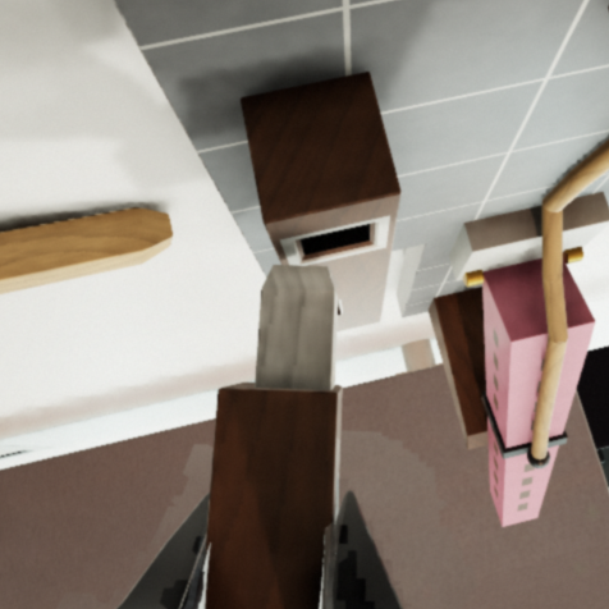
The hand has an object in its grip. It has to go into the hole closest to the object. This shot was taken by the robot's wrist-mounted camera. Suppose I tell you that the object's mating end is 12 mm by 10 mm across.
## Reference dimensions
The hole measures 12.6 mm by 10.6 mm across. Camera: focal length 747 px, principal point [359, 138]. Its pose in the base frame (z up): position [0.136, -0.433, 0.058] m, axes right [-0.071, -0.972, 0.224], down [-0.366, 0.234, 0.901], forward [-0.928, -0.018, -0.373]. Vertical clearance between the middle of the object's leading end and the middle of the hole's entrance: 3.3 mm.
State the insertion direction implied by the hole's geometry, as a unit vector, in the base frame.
[0.00, 0.00, -1.00]

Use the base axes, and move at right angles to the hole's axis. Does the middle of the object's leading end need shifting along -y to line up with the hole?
yes

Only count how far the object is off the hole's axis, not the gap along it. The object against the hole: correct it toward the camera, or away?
away

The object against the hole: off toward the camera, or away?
toward the camera

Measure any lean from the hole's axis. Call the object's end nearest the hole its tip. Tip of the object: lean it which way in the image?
Left

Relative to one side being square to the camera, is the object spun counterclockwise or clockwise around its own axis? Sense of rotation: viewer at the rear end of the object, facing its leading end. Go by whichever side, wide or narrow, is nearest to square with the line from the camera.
counterclockwise

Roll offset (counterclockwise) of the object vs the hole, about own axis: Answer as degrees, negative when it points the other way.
+1

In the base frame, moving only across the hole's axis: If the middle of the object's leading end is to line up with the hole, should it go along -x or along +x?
-x

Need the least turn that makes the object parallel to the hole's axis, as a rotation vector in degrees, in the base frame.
[15, 5, 0]

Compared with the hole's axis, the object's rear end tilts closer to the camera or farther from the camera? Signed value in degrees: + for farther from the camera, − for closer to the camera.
+7

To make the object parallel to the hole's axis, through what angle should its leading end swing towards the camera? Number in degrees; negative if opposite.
-7

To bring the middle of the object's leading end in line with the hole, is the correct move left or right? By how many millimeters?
5.6 mm right

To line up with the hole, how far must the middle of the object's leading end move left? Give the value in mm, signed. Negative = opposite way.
-5.6

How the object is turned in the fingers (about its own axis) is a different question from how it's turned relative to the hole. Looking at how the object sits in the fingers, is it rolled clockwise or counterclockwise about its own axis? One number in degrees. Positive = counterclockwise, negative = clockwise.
0

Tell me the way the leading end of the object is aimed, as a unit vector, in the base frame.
[0.09, -0.26, -0.96]

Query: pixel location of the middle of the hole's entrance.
[337, 243]

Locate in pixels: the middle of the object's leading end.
[302, 269]

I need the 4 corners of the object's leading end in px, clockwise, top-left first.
[268, 264], [331, 266], [334, 273], [277, 272]

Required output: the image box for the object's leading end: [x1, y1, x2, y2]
[268, 264, 334, 273]

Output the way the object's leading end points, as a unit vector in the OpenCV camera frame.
[0.03, -0.96, 0.28]

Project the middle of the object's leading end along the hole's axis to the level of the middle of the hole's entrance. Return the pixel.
[298, 247]
